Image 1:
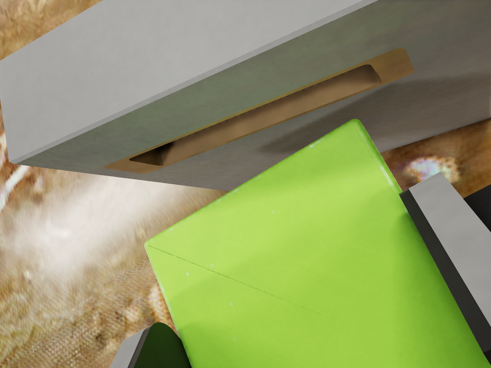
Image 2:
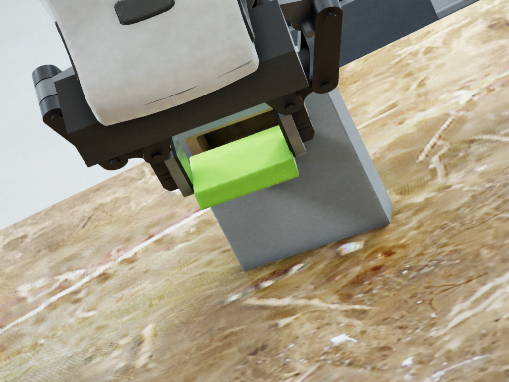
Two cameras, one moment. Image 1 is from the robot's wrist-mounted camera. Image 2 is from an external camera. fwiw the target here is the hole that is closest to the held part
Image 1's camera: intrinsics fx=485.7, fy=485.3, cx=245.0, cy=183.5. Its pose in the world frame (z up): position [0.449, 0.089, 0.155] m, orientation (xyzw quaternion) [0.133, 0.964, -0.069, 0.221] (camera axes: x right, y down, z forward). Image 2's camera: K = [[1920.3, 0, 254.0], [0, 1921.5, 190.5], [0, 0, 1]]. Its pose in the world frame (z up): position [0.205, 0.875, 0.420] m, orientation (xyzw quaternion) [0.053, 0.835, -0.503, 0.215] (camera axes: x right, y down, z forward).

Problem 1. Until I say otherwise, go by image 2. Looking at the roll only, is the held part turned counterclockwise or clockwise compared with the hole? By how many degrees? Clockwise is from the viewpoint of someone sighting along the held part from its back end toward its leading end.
clockwise, 5 degrees
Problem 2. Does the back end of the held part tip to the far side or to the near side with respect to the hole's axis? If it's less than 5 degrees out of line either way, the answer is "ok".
near side
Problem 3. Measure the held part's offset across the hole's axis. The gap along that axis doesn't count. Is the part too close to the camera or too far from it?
Too far
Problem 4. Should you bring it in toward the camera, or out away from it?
In toward the camera
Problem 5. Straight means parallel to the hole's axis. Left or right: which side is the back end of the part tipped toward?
Right
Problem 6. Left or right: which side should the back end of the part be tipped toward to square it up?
Left
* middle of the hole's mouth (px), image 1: (247, 123)
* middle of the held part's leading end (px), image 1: (250, 186)
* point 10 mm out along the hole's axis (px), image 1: (259, 172)
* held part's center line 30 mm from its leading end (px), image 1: (319, 334)
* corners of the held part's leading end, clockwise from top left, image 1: (140, 242), (356, 114), (365, 129), (166, 244)
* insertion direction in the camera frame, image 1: [-0.23, -0.96, 0.19]
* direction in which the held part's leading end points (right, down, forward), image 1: [-0.40, -0.86, 0.32]
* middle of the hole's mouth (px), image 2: (247, 130)
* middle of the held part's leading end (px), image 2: (239, 148)
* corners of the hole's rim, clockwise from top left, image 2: (195, 137), (290, 103), (300, 124), (205, 157)
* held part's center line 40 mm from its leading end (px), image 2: (244, 178)
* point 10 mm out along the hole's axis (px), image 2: (244, 140)
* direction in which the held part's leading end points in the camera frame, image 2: [-0.07, -0.36, 0.93]
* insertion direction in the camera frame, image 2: [0.13, -0.49, 0.86]
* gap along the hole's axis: 11.6 mm
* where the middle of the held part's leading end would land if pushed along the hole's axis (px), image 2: (242, 137)
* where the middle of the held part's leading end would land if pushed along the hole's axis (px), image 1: (237, 131)
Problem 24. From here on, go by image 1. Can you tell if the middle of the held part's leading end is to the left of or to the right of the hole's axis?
left
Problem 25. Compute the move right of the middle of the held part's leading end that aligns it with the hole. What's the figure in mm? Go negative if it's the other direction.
2.4
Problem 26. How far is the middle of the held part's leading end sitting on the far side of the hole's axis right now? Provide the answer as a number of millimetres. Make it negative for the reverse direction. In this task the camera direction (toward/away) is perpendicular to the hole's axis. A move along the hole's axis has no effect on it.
3.6
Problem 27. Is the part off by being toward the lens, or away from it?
Away from the lens, 3.6 mm.
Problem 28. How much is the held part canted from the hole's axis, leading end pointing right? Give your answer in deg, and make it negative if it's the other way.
-11
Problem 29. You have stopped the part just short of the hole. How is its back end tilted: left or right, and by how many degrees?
Right, 11°
